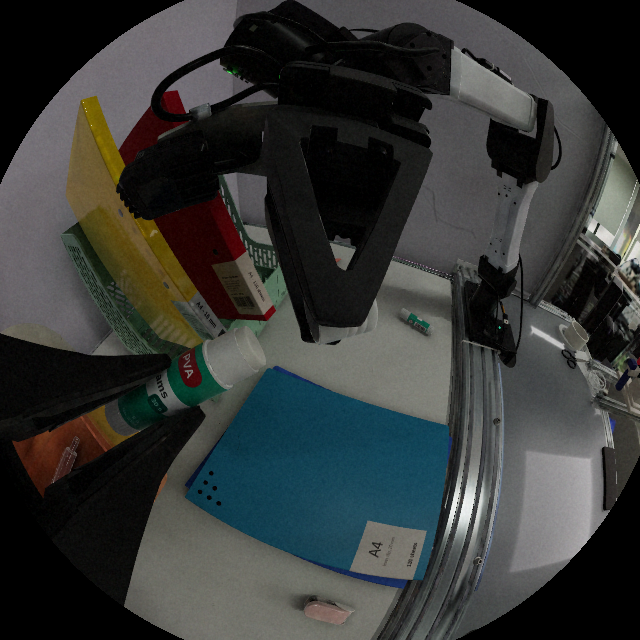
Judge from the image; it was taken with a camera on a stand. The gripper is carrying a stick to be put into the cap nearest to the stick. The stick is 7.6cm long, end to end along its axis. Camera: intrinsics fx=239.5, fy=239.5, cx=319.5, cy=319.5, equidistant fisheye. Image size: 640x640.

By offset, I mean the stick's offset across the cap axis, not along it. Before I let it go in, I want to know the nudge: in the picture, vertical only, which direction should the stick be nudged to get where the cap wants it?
Up
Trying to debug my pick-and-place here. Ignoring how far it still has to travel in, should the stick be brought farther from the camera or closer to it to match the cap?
Closer
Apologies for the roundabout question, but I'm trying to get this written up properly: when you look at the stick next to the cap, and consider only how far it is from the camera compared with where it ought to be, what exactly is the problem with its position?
It's too far from the camera
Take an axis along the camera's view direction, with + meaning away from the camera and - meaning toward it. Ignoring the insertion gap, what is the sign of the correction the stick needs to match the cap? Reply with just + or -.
-
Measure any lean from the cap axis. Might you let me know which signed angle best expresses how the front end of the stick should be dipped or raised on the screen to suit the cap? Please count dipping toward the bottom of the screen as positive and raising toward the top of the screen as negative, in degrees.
+13.6°
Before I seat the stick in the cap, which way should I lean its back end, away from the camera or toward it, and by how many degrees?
Toward the camera, by 7.8 degrees.
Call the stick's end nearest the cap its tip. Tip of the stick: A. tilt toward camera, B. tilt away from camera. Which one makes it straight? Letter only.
B
